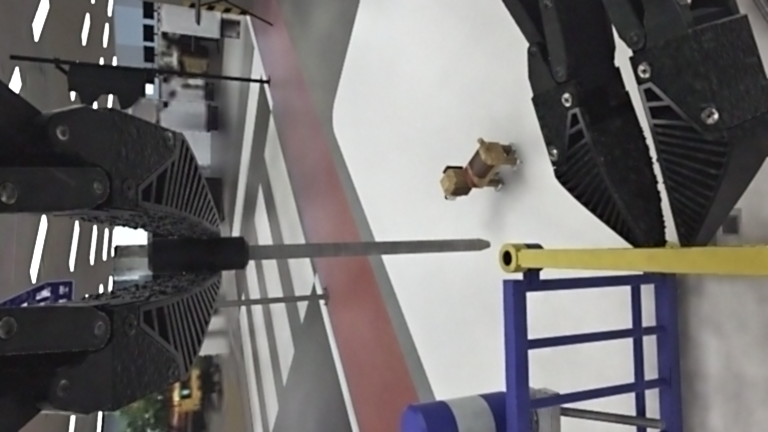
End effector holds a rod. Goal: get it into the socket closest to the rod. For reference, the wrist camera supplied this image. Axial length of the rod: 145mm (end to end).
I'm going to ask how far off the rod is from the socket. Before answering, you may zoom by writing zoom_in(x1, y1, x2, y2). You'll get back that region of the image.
zoom_in(430, 200, 530, 300)
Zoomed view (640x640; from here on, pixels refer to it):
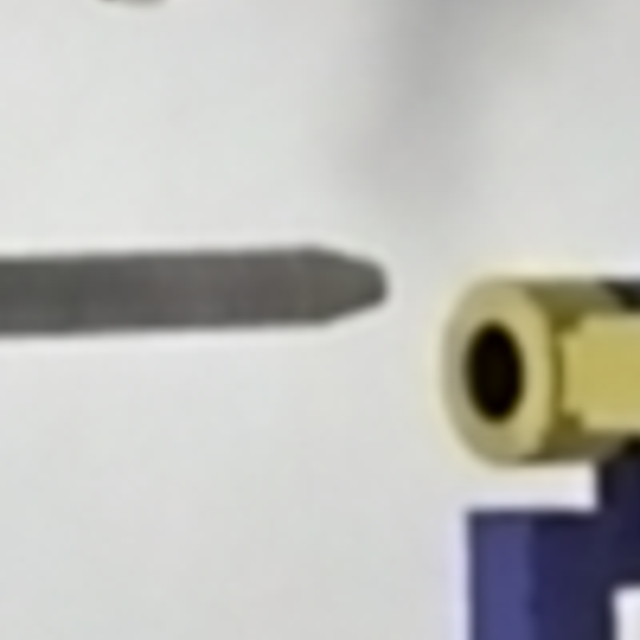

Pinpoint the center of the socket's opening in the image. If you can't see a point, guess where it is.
[493, 372]

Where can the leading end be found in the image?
[375, 284]

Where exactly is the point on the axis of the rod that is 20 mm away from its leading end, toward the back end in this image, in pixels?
[135, 292]

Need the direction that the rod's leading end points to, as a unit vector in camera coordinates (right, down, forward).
[0.92, -0.01, 0.39]

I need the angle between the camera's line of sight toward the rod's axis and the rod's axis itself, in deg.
56°

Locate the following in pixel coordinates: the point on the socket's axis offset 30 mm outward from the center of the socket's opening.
[138, 384]

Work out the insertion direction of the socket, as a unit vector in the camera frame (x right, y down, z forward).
[0.92, 0.00, 0.40]

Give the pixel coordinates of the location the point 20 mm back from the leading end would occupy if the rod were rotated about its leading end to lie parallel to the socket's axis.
[137, 289]

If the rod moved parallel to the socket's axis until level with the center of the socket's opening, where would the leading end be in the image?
[478, 282]

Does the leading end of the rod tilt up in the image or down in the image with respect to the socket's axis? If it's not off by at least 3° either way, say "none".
none

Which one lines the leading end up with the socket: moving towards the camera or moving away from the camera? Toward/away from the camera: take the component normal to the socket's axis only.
towards

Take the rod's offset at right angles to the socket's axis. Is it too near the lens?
No
